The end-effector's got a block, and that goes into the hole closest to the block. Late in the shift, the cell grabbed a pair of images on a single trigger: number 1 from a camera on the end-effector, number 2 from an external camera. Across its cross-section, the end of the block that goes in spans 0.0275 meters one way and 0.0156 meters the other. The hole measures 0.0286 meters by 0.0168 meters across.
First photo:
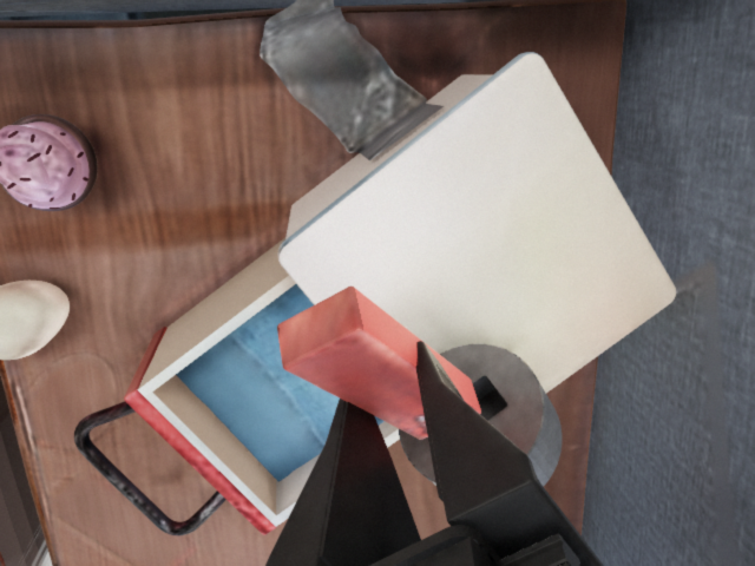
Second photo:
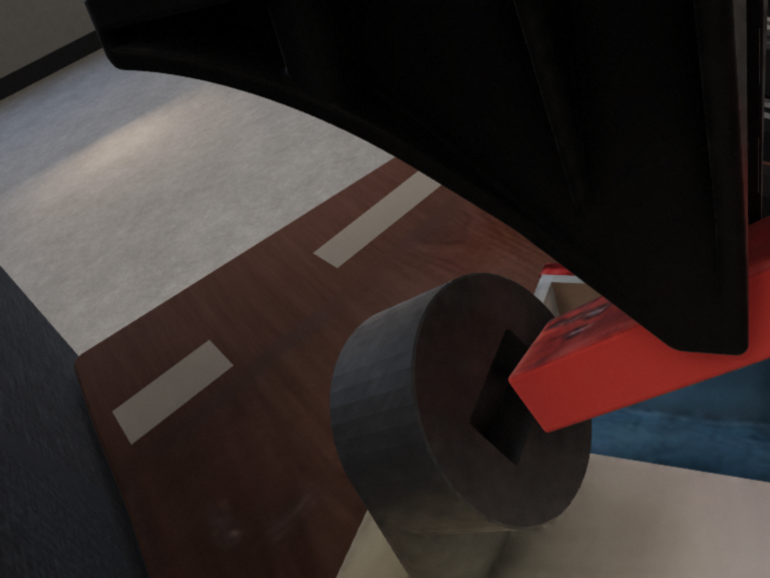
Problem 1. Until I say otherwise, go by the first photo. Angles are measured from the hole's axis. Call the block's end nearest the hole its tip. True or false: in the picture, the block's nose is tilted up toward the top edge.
True

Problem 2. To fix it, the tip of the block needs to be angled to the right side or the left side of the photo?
It needs to be angled to the left side.

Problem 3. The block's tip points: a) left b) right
b

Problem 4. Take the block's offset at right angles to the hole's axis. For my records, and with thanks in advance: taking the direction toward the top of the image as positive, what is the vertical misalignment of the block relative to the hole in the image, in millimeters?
-0.7 mm

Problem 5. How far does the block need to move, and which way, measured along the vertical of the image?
0.7 mm toward the top

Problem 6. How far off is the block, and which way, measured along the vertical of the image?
0.7 mm toward the bottom

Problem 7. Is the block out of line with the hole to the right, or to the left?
left

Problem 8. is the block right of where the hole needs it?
no

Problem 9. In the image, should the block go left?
No

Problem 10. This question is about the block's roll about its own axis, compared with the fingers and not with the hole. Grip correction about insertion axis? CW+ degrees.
-5.0°

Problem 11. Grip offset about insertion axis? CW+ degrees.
+5.0°

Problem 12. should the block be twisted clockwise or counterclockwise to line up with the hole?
counterclockwise

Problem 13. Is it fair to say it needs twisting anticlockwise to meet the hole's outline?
Yes
